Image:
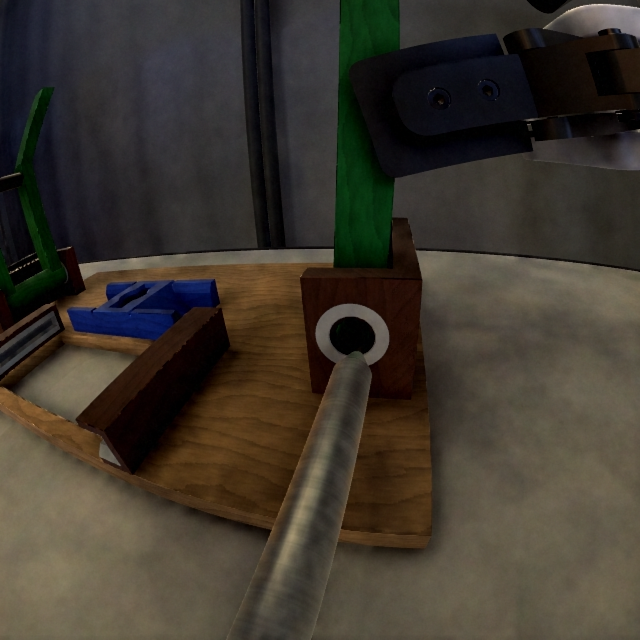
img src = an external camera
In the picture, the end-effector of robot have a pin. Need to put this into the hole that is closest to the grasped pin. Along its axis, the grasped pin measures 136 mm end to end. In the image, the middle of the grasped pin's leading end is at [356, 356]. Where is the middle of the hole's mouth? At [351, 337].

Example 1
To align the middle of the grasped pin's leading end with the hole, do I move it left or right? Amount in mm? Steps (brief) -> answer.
Leading end at [356, 356], hole at [351, 337]
Gap along the axis ≈ 11.5 mm
Pushed straight in, it lands at [361, 333]
Its miss has a component of 8.3 px right
Scale that way ≈ 3.57 px/mm
Offset = 8.3 / 3.57 = 2.3 mm
Answer: 2.3 mm left
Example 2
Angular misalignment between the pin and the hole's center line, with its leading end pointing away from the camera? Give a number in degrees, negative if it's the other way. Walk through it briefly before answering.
If it were straight, the pin would be seen about 36° from end-on
It's seen about 32° from end-on
Its tail end leans 36 - 32 = 4° toward the camera, so its leading end points away from the camera
Answer: 4
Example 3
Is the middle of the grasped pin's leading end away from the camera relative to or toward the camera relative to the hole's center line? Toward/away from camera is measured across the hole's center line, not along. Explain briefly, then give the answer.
Leading end at [356, 356], hole at [351, 337]
Gap along the axis ≈ 11.5 mm
Pushed straight in, it lands at [361, 333]
Its miss has a component of 5.7 px toward the camera
Scale that way ≈ 3.04 px/mm
Offset = 5.7 / 3.04 = 1.9 mm
Answer: toward
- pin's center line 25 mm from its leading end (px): [337, 426]
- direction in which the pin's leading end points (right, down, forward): [0.23, -0.42, 0.88]
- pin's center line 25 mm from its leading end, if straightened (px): [341, 432]
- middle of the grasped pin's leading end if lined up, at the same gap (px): [346, 360]
